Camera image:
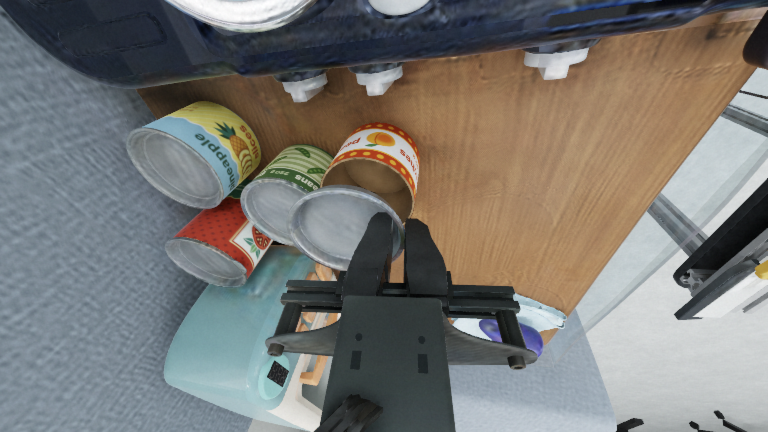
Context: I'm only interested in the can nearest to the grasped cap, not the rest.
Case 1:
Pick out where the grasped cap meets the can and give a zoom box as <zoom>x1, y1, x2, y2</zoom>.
<zoom>280, 100, 460, 280</zoom>
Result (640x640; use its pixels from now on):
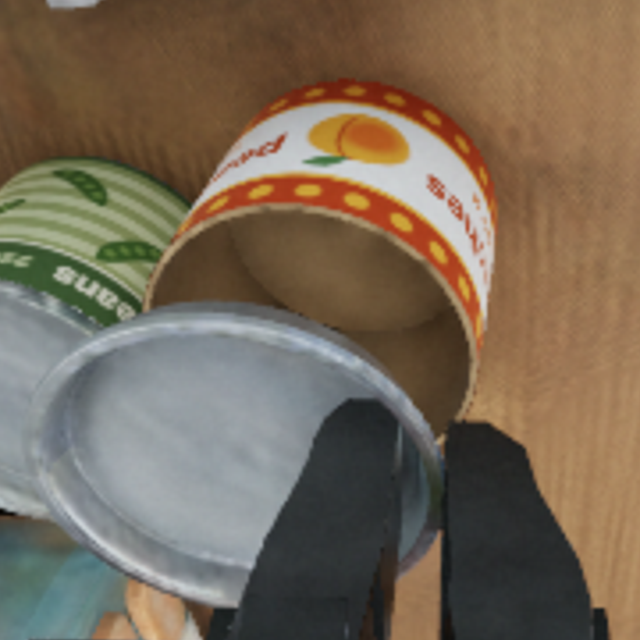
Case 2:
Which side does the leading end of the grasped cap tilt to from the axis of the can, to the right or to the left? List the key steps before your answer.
Leading end at (245,449)
10 mm back along its center line: (233,494)
If it were straight, that would be at (228,493)
The difference has a component of 5.6 px to the right
At about 6.42 px/mm, that's 5.6 / 6.42 = 0.9 mm
Its tail end leans asin(0.9 / 10) = 5° that way, so its leading end points to the left
Answer: left
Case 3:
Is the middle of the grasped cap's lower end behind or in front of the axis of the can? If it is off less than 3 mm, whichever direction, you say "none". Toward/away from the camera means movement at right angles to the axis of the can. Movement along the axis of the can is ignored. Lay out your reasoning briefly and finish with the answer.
Leading end at (245,449), can at (307,356)
Gap along the axis ≈ 30.3 mm
Pushed straight in, it lands at (289,339)
Its miss has a component of 9.3 px toward the viewer
Scale that way ≈ 3.98 px/mm
Offset = 9.3 / 3.98 = 2.3 mm
Answer: none
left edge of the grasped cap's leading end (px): (63,394)
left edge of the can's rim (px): (151,295)
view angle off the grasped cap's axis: 47°
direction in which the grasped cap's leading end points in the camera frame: [0.09, -0.68, 0.73]
